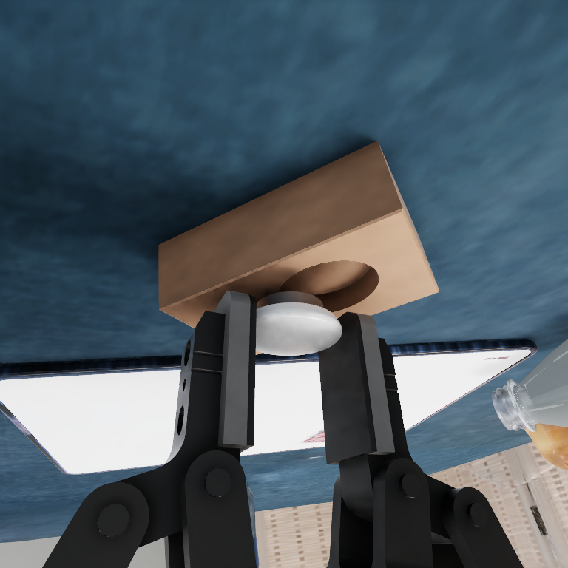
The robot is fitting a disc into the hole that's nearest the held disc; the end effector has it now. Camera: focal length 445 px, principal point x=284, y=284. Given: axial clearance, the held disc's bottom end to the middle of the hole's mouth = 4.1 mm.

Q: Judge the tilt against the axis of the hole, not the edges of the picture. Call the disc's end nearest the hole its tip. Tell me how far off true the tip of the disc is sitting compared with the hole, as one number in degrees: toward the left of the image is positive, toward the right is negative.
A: -7.5°
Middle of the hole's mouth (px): x=328, y=289
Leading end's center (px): x=289, y=307
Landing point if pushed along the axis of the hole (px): x=287, y=295
